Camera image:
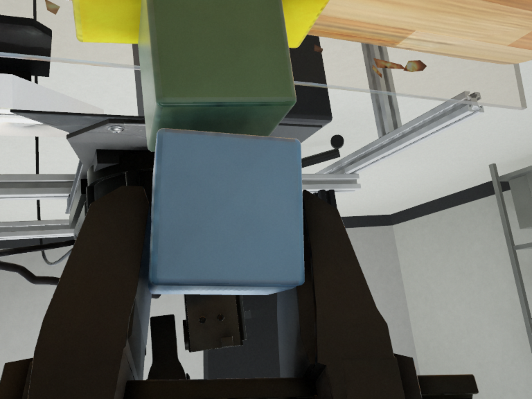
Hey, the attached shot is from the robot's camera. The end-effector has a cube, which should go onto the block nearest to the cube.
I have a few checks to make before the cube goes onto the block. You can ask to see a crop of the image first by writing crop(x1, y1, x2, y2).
crop(60, 50, 350, 340)
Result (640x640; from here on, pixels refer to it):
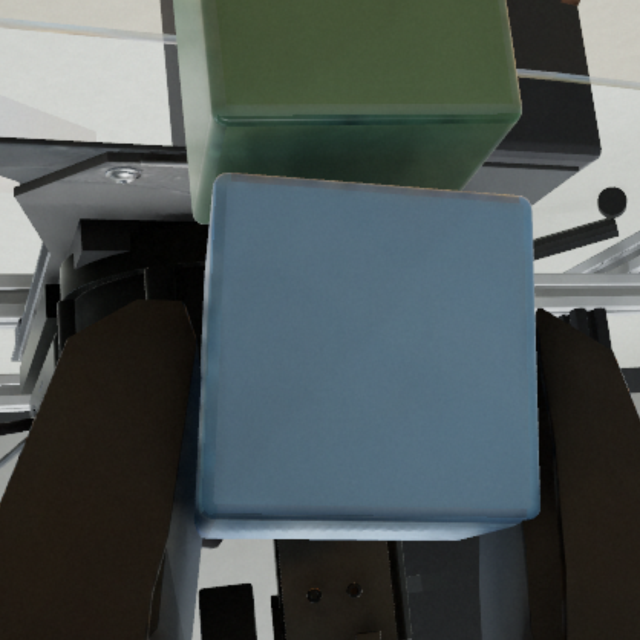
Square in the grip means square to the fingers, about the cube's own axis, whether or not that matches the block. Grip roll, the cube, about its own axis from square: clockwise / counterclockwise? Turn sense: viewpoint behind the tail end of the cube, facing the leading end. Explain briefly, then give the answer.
Across its leading end, its midline runs from (208, 220) to (494, 240)
Square in the fingers, that would run from (208, 225) to (497, 236)
So it's rolled about 6° clockwise
Final answer: Clockwise
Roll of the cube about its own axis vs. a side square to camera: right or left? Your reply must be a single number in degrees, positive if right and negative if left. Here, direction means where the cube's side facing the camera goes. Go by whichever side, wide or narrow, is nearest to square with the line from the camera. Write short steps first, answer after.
Across its leading end, its midline runs from (208, 220) to (494, 240)
Square to the camera, that would run from (209, 227) to (498, 234)
So it's rolled about 8° right
Final answer: 8
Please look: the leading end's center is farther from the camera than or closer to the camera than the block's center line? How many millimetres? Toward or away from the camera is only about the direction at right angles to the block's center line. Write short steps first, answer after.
Leading end at (355, 231), block at (347, 177)
Gap along the axis ≈ 5.8 mm
Pushed straight on, it lands at (349, 176)
Its miss has a component of 0.2 px closer to the camera
Scale that way ≈ 3.39 px/mm
Offset = 0.2 / 3.39 = 0.1 mm
Final answer: 0.1 mm closer
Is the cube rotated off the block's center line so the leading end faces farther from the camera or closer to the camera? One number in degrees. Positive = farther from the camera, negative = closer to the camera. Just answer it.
1
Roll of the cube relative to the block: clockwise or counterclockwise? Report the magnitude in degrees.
3 deg counterclockwise
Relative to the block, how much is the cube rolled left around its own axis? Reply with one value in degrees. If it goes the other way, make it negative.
3
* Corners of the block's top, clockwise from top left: (211, 120), (529, 117), (445, 218), (191, 228)
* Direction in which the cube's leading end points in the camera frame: [0.00, -0.97, 0.24]
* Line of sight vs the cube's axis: 71 deg
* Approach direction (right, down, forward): [-0.13, -0.97, 0.20]
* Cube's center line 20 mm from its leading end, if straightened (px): (378, 426)
